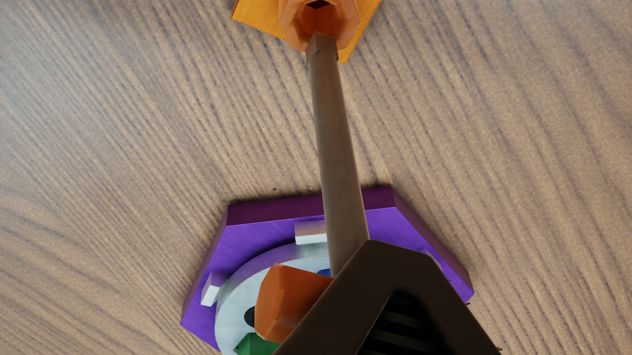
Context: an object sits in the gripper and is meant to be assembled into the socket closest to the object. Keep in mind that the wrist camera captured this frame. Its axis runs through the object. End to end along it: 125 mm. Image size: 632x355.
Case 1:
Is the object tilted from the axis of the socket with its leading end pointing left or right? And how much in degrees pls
1° left
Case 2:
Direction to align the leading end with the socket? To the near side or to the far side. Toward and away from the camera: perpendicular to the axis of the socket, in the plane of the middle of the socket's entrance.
near side
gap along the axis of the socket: 3 mm
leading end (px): [319, 41]
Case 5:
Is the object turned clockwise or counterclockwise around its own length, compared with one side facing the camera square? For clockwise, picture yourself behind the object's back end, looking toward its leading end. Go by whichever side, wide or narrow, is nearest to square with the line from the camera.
clockwise
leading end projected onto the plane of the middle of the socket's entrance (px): [319, 36]
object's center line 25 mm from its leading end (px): [325, 78]
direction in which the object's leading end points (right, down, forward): [-0.06, -0.64, 0.77]
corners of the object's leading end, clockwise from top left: [314, 28], [333, 36], [324, 53], [306, 46]
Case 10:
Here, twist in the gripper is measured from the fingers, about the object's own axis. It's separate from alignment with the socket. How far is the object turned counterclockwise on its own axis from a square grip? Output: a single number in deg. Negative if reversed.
-9
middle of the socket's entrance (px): [319, 21]
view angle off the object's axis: 28°
